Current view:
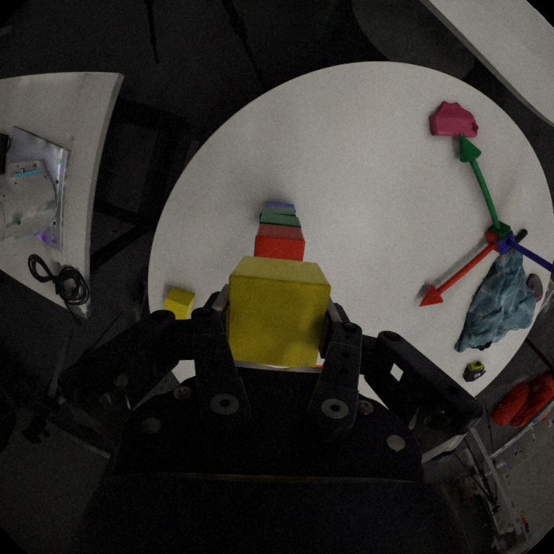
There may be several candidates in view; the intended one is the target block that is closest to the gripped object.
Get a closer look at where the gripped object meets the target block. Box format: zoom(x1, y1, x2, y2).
zoom(140, 170, 350, 380)
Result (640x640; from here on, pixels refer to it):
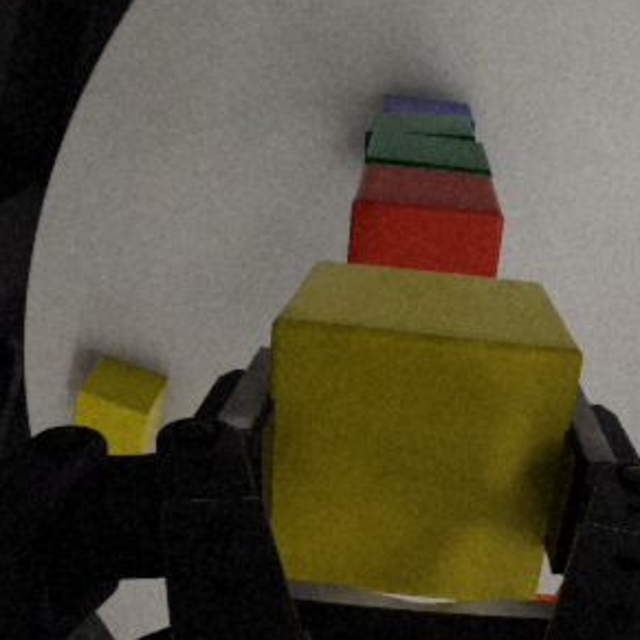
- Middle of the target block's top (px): [420, 277]
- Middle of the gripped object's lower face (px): [417, 378]
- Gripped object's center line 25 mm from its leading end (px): [416, 422]
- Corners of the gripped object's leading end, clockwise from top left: [312, 258], [544, 281], [512, 486], [299, 466]
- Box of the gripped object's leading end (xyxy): [299, 258, 544, 486]
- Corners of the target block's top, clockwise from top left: [351, 200], [505, 215], [485, 348], [342, 335]
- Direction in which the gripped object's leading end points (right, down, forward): [0.00, -0.28, 0.96]
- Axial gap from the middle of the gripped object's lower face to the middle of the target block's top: 89.1 mm
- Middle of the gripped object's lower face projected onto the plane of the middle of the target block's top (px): [420, 238]

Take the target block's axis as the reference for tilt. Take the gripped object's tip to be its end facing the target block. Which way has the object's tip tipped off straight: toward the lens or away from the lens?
Away from the lens, by 10°.

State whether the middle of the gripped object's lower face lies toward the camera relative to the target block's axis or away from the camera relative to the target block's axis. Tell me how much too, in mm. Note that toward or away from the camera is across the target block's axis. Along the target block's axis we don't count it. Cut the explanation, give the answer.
Toward, 13.6 mm

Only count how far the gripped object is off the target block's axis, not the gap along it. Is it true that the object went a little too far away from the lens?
No
